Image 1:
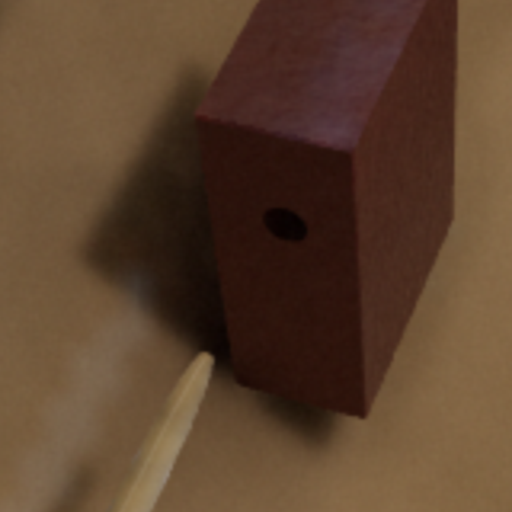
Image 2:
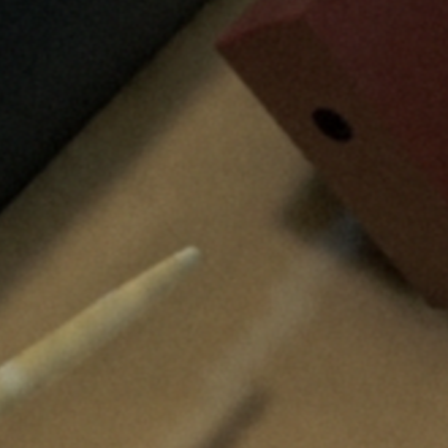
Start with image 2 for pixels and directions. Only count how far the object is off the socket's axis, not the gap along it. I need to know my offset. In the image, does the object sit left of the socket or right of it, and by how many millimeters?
Left of it, 4 mm
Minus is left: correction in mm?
4 mm
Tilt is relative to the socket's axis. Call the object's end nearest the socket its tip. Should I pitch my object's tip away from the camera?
No.
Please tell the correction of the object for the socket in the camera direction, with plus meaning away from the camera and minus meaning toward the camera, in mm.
+2 mm
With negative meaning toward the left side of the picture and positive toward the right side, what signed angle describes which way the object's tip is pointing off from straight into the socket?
+11°
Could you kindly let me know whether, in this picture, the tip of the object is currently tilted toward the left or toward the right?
The tip is tilted toward the right.
